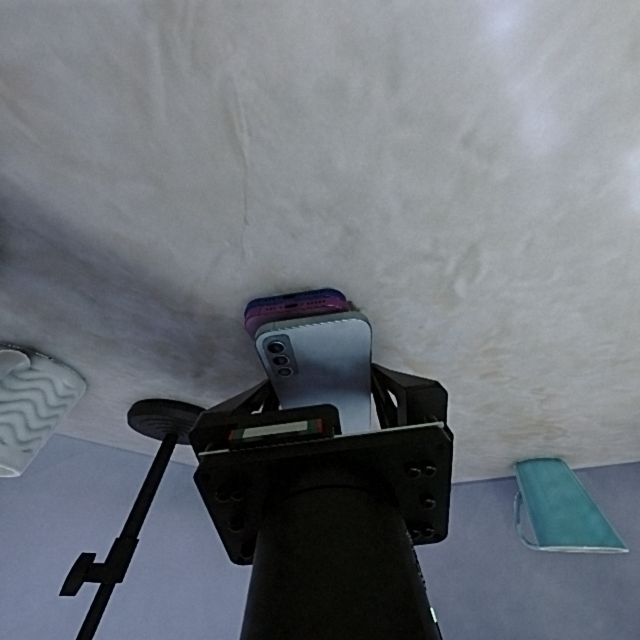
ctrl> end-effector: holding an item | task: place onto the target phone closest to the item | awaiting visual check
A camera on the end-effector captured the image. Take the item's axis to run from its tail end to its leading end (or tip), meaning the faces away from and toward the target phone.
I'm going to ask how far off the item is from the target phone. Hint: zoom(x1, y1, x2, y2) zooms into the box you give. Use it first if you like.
zoom(180, 210, 450, 480)
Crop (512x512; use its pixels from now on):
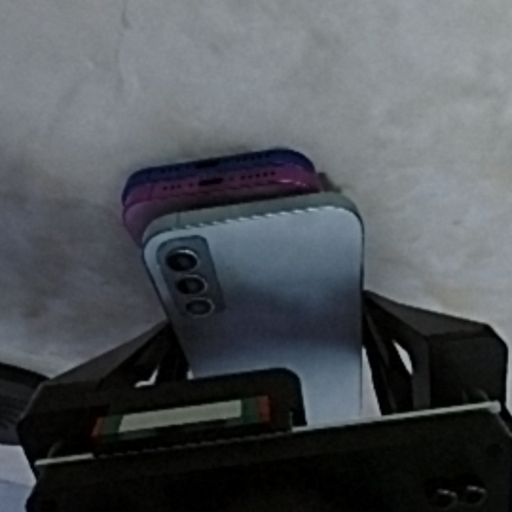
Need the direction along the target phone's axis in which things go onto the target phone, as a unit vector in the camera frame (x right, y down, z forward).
[0.04, -0.72, 0.69]
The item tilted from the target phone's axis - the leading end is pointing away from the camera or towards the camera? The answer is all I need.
away
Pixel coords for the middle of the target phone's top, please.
[260, 311]
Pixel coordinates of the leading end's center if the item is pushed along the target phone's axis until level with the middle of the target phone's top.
[273, 310]
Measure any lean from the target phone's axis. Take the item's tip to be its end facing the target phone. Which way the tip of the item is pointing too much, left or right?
It points too much to the left.
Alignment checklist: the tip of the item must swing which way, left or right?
right
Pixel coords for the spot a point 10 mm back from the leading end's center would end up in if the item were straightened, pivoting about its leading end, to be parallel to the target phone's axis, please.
[272, 357]
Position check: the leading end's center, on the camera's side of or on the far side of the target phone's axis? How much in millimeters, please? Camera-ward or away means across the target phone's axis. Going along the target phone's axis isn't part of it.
1.0 mm to the camera's side
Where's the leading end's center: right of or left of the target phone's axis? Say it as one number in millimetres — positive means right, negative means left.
5.7
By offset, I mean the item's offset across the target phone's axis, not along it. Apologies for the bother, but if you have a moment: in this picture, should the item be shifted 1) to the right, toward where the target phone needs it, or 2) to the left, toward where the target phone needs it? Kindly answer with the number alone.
2
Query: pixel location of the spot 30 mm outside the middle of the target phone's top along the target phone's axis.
[256, 378]
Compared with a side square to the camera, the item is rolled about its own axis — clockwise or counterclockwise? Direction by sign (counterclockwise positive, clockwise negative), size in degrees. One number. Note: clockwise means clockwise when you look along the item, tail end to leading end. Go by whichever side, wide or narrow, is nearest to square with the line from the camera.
4
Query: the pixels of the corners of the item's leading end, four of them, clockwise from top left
[133, 216], [359, 184], [358, 407], [221, 425]
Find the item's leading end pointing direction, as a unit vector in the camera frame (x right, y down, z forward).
[-0.07, -0.65, 0.75]
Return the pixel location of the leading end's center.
[272, 335]
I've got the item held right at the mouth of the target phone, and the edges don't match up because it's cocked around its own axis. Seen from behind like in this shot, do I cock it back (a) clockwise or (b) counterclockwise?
b
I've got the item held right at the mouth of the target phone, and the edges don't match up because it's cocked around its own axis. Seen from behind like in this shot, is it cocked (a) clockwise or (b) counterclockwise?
a
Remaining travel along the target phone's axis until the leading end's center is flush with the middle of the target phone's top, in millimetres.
11.7 mm
